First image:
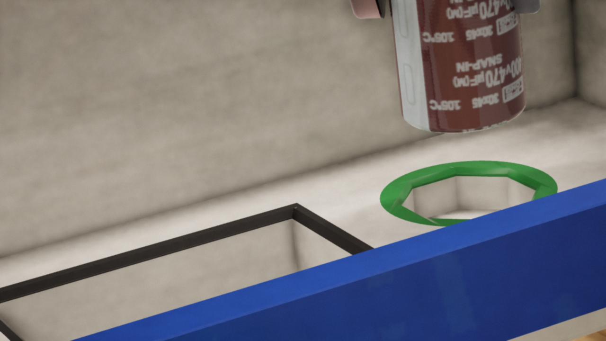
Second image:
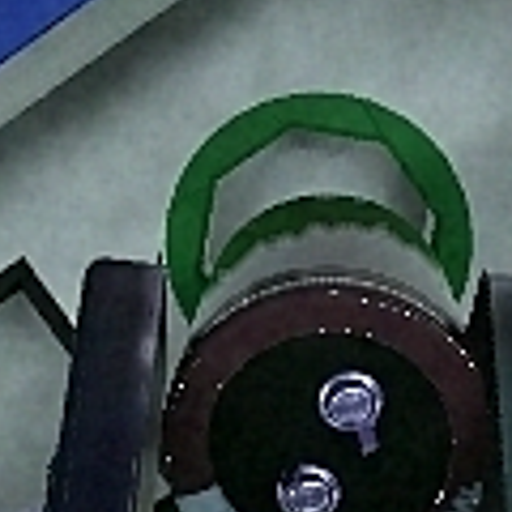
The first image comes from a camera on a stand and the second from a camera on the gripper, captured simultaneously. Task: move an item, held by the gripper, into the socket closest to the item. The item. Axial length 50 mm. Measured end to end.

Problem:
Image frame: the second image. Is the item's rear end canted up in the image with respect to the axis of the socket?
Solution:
No

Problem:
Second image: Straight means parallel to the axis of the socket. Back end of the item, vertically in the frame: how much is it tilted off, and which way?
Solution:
2°, down

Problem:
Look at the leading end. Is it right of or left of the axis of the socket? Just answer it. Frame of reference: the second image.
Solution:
Right

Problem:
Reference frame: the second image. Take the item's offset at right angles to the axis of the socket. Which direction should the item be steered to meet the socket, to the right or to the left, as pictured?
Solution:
It should be steered to the left.

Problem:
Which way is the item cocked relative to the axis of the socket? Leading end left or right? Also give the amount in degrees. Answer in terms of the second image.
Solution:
Right, 1 degree

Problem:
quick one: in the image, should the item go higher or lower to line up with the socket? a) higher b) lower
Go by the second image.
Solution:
a
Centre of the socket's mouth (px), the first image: (468, 192)
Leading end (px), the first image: (464, 111)
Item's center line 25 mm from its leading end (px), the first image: (454, 13)
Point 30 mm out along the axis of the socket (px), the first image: (460, 77)
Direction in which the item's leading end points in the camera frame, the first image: [0.12, 0.92, 0.38]
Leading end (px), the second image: (327, 310)
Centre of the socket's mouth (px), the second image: (318, 245)
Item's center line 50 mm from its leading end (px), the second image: (329, 467)
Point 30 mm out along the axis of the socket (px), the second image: (324, 293)
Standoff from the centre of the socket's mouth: 23 mm
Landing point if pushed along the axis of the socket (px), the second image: (322, 273)
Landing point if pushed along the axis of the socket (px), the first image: (469, 198)

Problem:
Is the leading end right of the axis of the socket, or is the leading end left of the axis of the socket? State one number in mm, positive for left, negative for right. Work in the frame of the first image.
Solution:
0
